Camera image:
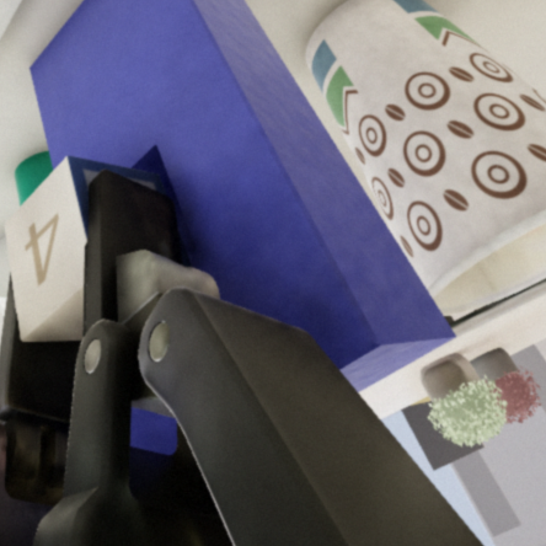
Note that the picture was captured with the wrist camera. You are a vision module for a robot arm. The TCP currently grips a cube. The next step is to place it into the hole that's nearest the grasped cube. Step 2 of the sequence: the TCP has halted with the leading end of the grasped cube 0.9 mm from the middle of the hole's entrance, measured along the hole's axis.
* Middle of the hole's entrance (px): (138, 225)
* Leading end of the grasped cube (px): (141, 254)
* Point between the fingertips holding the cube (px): (90, 227)
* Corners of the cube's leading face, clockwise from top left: (95, 233), (159, 172), (198, 280), (122, 341)
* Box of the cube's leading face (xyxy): [95, 172, 198, 341]
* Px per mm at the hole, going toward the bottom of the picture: 3.9
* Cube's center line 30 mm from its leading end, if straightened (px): (44, 249)
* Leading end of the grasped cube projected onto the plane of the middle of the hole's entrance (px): (144, 254)
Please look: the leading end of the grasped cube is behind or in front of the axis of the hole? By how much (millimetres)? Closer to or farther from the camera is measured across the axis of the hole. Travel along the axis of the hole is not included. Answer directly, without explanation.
In front, 3 mm
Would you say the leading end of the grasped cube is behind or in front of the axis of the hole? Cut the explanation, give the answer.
In front
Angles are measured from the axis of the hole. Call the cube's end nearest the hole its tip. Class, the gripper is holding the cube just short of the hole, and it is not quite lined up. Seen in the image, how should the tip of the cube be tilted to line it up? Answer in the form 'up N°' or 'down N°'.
up 2°
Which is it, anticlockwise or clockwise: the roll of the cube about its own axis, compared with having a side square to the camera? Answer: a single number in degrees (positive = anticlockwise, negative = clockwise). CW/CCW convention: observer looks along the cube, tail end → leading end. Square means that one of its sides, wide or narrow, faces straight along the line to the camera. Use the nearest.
33
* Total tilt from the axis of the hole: 2°
